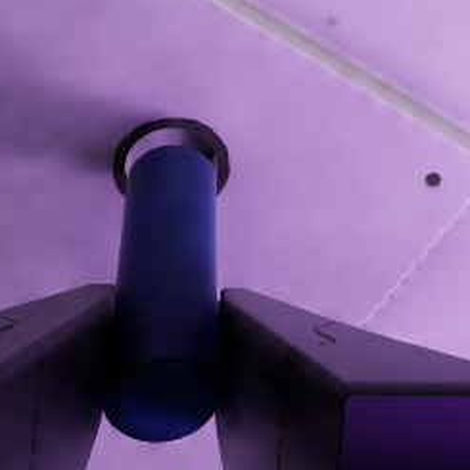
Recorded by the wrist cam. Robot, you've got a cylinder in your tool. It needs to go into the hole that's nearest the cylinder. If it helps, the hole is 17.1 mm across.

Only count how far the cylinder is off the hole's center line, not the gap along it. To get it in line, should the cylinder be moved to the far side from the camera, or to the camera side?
To the far side from the camera, 2.6 mm.
